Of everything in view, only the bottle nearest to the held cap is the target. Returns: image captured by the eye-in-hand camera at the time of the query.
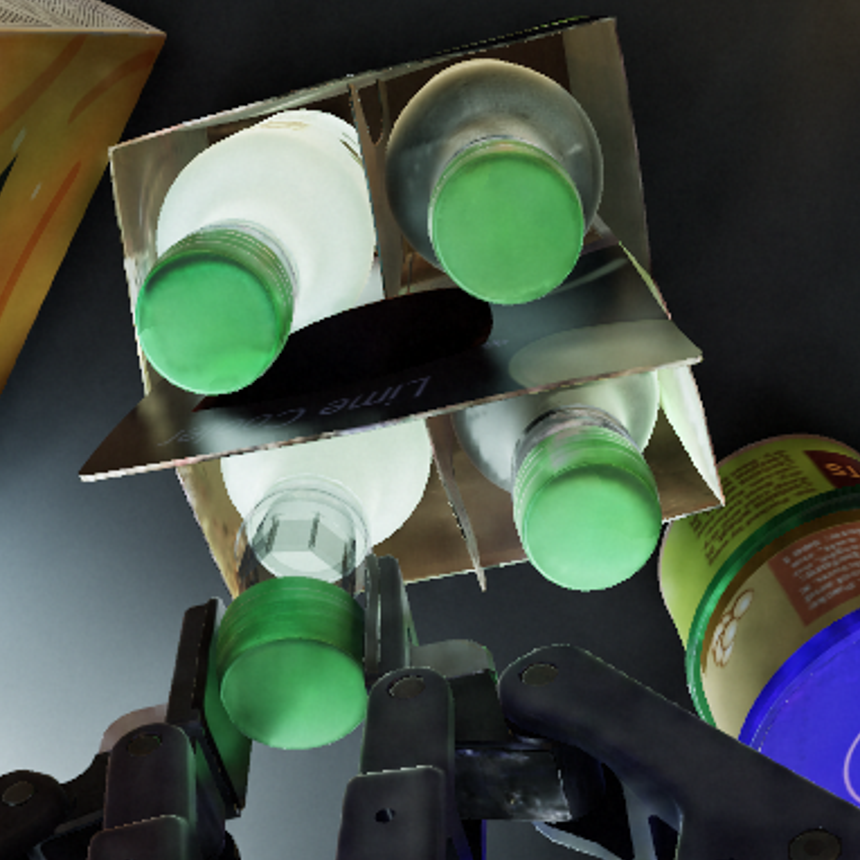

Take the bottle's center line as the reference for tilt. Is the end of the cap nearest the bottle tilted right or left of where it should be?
left
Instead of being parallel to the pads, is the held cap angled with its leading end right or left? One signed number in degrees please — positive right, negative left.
-1
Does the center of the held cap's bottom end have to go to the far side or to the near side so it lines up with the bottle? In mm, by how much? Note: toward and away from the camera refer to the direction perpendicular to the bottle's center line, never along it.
3.9 mm to the near side
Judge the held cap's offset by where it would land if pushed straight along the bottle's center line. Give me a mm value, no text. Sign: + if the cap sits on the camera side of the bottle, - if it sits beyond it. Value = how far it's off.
-3.9
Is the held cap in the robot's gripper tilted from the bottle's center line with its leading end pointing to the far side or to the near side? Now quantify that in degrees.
4 deg to the near side
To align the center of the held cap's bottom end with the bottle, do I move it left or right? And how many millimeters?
1.3 mm left
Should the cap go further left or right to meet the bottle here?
left
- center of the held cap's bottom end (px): (294, 632)
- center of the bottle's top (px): (294, 594)
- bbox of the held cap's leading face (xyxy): [218, 572, 369, 689]
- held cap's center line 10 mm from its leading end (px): (295, 668)
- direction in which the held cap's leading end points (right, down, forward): [-0.04, -0.26, 0.96]
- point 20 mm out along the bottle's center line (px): (281, 652)
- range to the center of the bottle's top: 20.4 cm
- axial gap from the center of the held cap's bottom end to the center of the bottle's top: 6.4 mm
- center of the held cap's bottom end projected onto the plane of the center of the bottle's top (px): (297, 615)
